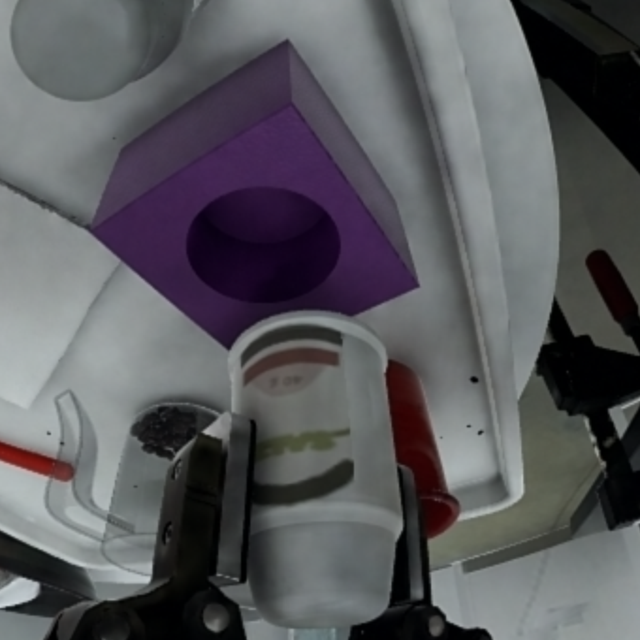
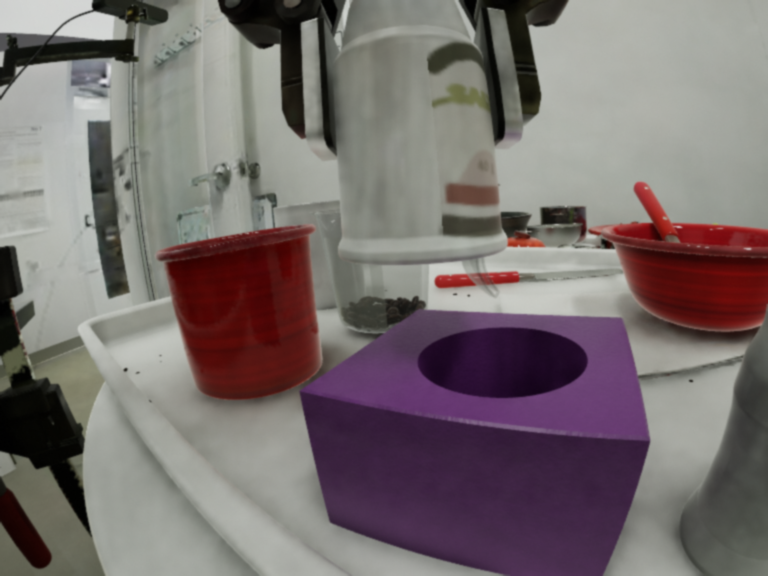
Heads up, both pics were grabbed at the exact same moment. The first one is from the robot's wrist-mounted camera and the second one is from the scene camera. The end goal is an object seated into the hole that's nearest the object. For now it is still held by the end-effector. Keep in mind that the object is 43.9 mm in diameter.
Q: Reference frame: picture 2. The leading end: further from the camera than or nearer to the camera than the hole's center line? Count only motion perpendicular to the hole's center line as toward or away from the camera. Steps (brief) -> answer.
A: Picture 2: leading end at (423, 251), hole at (502, 355)
Picture 1: leading end at (307, 361), hole at (263, 250)
Let g be the gap along the axis, d the offset away from picture 2's camera, and s the offset to the right in picture 2
s ≈ -19.7 mm
In picture 2 it looks 27.0 mm out along the axis: 0.92 g + 0.39 d + 0.04 s = 27.0
In picture 1 it looks 12.4 mm across the axis (right is positive): -0.6 d - 0.8 s = 12.4
Solving: g = 27.8 mm, d = 5.6 mm
Final answer: Further

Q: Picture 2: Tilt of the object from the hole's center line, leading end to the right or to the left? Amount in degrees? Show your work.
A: Leading end at (423, 251)
50 mm back along its center line: (408, 64)
If it were straight, that would be at (404, 65)
The difference has a component of 3.3 px to the right
At about 3.8 px/mm, that's 3.3 / 3.8 = 0.9 mm
Its rear end leans asin(0.9 / 50) = 1° that way, so its leading end points to the left
Final answer: Left, 1 degree

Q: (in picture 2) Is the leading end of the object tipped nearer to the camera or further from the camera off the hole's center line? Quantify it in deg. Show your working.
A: If it were straight, the object would be seen about 83° from end-on
It's seen about 82° from end-on
Its rear end leans 83 - 82 = 1° nearer to the camera, so its leading end points further from the camera
Final answer: Further, 1 degree

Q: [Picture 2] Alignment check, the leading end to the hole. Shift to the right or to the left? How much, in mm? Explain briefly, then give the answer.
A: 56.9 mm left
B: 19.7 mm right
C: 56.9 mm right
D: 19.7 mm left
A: Leading end at (423, 251), hole at (502, 355)
Gap along the axis ≈ 27.9 mm
Pushed straight in, it lands at (430, 350)
Its miss has a component of 72.5 px to the left
Scale that way ≈ 3.68 px/mm
Offset = 72.5 / 3.68 = 19.7 mm
Final answer: B
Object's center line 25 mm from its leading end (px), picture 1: (312, 440)
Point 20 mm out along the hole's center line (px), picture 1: (262, 300)
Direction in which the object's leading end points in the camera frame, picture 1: [-0.06, -0.72, 0.69]
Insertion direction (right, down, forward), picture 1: [-0.07, -0.73, 0.68]
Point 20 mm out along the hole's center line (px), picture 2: (501, 281)
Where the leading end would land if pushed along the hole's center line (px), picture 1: (302, 289)

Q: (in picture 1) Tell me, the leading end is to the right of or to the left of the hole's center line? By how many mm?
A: Right, 11.5 mm
